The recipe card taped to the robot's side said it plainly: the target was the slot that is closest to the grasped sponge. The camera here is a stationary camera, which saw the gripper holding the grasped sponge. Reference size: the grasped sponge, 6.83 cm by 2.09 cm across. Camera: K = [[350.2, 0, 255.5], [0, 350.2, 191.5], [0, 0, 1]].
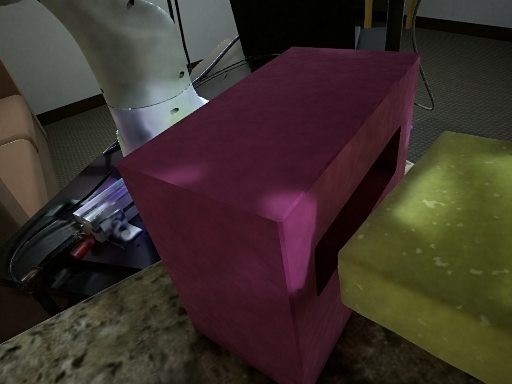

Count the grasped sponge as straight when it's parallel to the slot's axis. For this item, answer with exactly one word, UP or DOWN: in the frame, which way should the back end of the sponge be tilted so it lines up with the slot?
UP

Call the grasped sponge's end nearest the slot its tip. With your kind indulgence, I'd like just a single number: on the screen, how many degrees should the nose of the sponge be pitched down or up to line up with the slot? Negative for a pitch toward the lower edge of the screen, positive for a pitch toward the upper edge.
-3°

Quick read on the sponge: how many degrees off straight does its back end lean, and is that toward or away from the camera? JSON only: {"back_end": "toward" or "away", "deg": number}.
{"back_end": "toward", "deg": 8}

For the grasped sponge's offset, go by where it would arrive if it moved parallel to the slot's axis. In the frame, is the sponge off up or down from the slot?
up

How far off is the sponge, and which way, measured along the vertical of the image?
1 mm toward the top

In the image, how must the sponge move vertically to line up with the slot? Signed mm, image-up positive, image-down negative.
-1 mm
